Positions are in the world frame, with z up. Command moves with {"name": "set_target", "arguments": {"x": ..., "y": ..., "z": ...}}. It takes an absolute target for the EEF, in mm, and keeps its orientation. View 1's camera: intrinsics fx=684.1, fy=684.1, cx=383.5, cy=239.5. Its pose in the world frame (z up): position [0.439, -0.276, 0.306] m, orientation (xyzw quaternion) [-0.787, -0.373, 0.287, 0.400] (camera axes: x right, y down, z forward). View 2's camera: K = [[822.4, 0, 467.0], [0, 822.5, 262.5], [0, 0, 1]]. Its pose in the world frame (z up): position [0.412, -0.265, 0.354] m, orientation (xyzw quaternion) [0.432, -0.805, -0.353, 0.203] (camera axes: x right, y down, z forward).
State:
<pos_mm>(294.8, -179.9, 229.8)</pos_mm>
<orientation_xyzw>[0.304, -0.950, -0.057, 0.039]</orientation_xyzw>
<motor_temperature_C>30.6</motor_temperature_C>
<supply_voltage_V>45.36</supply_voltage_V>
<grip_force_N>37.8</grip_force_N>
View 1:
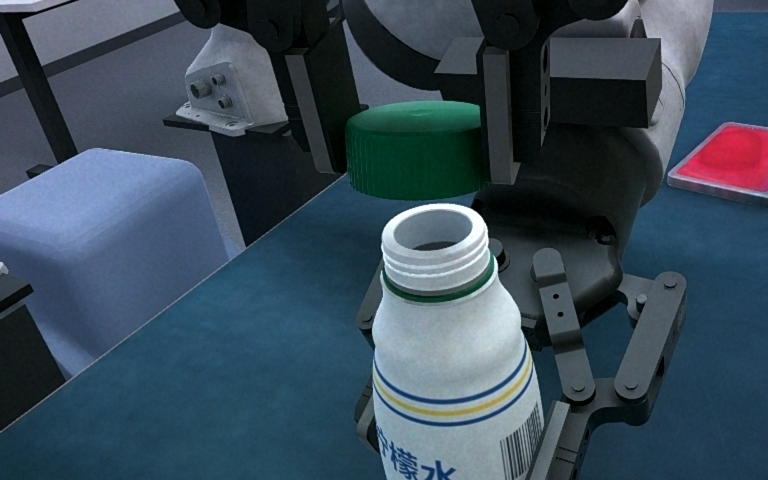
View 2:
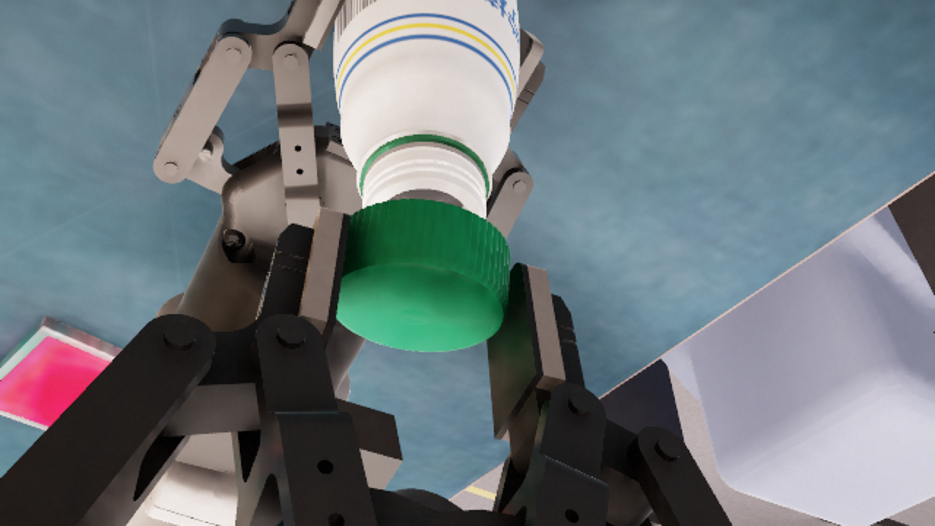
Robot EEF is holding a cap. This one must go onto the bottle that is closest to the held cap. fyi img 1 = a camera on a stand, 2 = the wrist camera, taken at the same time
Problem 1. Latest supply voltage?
45.36 V
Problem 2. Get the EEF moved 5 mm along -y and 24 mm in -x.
{"name": "set_target", "arguments": {"x": 270.8, "y": -184.9, "z": 229.8}}
